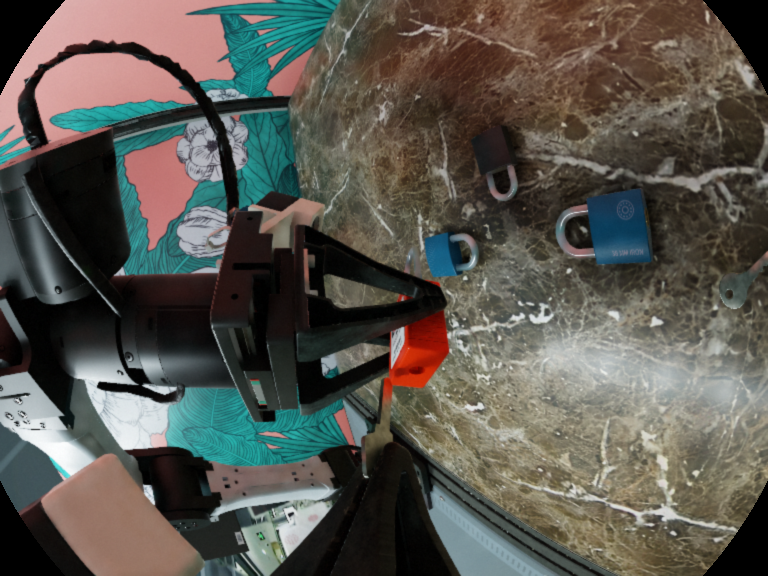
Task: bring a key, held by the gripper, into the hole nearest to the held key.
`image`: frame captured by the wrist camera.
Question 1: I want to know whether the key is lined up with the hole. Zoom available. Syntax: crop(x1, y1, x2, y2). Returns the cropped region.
crop(330, 340, 440, 450)
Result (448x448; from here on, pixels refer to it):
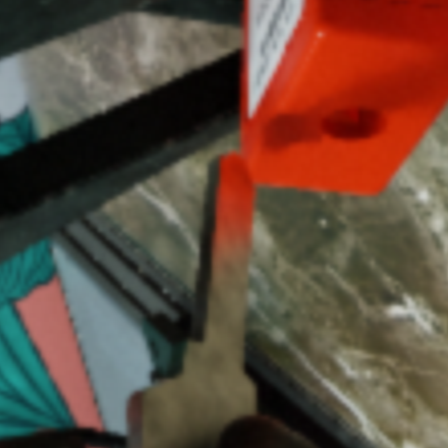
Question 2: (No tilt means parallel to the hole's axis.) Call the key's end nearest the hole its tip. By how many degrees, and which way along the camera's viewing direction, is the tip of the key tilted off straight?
10.5° away from the camera
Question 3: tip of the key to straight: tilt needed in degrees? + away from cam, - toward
-10.5°
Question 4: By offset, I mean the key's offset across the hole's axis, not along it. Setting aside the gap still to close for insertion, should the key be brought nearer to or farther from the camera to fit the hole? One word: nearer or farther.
nearer
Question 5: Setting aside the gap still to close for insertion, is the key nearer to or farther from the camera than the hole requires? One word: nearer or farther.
farther
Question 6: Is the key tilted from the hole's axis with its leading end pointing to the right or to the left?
Right
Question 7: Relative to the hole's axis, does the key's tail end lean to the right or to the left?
Left
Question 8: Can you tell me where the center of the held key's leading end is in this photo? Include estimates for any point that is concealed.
[233, 157]
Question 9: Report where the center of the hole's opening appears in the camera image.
[354, 124]
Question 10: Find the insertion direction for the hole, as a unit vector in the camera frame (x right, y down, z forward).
[0.03, -0.71, 0.71]
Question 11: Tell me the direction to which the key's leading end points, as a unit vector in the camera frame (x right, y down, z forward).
[0.07, -0.56, 0.82]
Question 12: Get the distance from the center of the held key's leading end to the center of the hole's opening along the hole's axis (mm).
1.6
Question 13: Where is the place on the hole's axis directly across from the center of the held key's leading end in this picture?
[354, 135]
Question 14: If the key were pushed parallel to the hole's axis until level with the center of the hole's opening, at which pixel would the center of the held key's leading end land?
[233, 146]
